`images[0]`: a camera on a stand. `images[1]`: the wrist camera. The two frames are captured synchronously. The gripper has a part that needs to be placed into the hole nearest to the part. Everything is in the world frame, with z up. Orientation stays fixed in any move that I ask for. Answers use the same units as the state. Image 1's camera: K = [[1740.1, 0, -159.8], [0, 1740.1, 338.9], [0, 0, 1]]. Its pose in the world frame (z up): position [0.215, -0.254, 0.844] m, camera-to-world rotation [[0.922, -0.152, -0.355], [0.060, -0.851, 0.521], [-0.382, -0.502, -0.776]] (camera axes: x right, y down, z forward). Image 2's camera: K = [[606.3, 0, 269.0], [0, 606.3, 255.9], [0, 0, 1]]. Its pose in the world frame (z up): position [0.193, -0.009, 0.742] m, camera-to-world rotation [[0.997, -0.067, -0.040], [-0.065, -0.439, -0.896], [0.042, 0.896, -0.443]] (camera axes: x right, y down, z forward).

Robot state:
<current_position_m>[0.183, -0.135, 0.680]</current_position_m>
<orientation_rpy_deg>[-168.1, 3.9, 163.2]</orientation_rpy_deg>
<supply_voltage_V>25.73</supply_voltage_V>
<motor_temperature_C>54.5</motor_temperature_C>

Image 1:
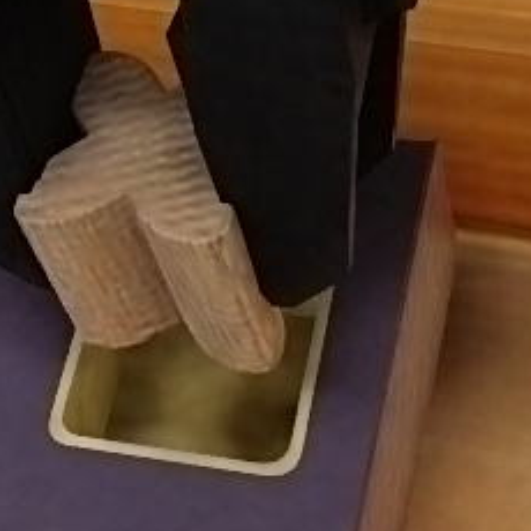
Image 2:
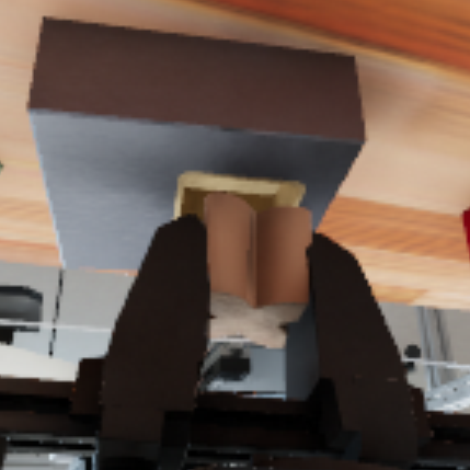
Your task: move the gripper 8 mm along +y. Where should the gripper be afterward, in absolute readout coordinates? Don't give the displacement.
[0.183, -0.127, 0.680]

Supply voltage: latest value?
25.73 V
